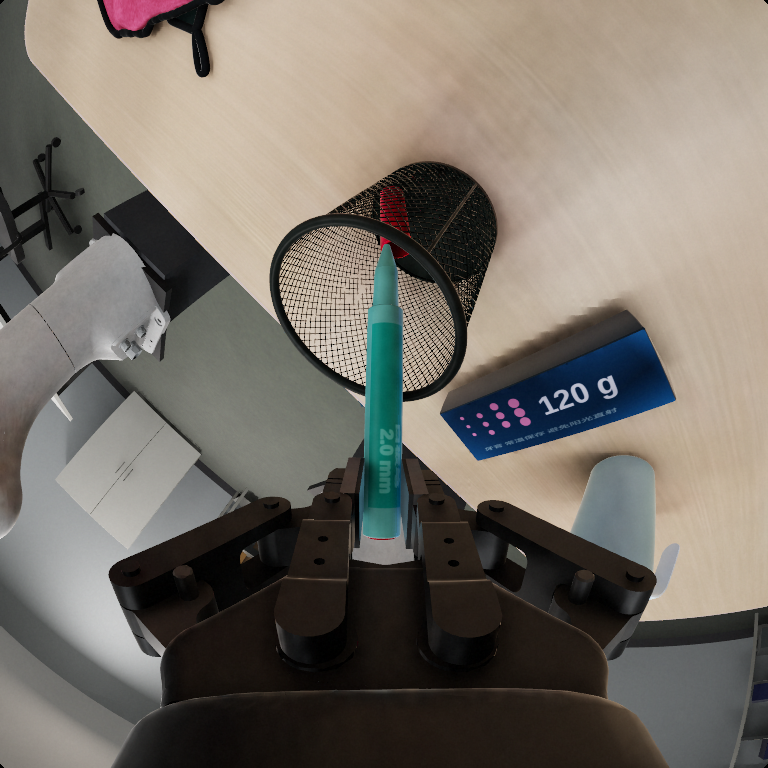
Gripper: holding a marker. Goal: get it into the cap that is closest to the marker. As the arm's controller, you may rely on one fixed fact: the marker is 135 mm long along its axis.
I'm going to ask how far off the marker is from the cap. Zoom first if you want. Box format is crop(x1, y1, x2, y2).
crop(330, 200, 440, 310)
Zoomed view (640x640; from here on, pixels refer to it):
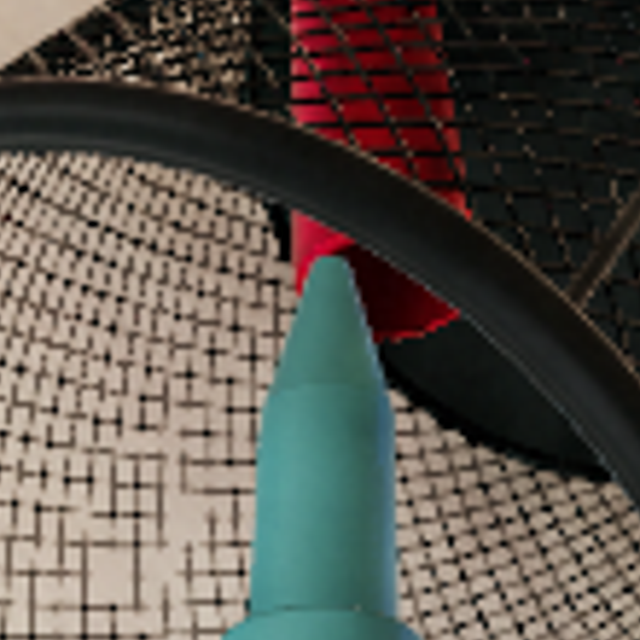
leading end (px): [330, 262]
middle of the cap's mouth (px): [386, 287]
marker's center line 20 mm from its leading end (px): [326, 470]
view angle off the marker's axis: 58°
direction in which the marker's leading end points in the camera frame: [0.02, -0.98, 0.19]

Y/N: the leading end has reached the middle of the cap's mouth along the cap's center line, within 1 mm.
no
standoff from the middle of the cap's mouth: 4.8 mm
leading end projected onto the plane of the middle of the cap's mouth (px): [327, 220]

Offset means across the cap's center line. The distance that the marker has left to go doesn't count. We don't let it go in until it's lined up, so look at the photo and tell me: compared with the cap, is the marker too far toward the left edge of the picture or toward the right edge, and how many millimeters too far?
Toward the left edge, 4.7 mm

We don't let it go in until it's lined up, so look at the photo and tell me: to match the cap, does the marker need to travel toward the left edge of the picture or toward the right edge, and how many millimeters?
Toward the right edge, 4.7 mm

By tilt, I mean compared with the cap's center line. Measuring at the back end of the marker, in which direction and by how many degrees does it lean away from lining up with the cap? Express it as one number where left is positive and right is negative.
+4°

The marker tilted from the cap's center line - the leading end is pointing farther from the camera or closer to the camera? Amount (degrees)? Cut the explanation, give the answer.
8° closer

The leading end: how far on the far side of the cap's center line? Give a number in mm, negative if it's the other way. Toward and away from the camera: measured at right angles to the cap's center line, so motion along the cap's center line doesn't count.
-9.9
